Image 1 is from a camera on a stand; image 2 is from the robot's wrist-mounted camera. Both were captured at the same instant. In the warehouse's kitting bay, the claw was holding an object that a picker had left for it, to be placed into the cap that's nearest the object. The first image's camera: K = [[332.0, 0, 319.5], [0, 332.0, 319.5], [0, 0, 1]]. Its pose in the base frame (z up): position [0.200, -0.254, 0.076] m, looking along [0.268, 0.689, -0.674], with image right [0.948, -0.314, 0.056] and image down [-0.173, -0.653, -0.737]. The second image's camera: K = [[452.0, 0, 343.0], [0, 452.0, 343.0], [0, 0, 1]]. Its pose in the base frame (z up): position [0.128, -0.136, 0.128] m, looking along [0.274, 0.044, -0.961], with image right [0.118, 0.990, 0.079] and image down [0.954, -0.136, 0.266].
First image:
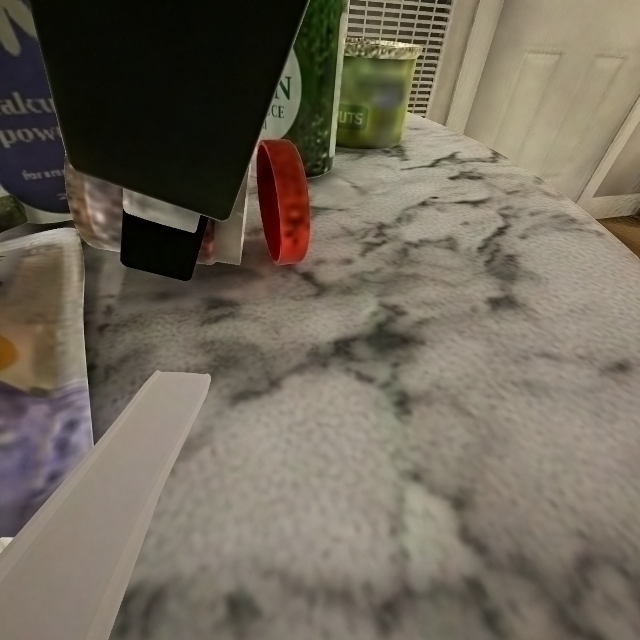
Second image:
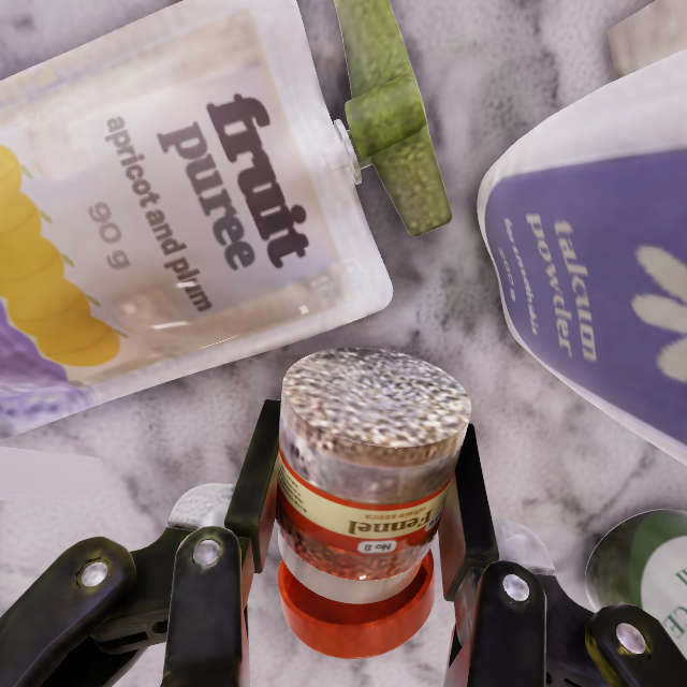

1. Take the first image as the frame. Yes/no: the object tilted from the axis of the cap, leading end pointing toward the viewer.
yes
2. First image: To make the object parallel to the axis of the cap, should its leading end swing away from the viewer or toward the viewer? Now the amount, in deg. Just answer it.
7° away
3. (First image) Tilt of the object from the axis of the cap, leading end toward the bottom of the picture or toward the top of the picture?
down
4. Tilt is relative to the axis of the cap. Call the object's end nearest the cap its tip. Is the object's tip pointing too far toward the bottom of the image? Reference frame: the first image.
Yes
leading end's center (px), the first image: (245, 210)
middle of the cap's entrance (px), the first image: (268, 206)
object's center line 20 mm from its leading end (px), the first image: (188, 200)
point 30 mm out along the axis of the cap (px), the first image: (183, 214)
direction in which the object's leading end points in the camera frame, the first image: [0.97, 0.11, 0.23]
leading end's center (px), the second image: (350, 535)
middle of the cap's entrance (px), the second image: (354, 561)
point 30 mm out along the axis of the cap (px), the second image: (341, 467)
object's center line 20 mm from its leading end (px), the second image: (360, 480)
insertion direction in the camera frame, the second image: [0.12, 0.96, 0.27]
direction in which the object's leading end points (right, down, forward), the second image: [-0.12, 0.90, 0.43]
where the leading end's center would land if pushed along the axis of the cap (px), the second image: (354, 559)
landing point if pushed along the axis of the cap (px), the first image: (268, 208)
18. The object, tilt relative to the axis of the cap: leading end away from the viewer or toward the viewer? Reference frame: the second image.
away
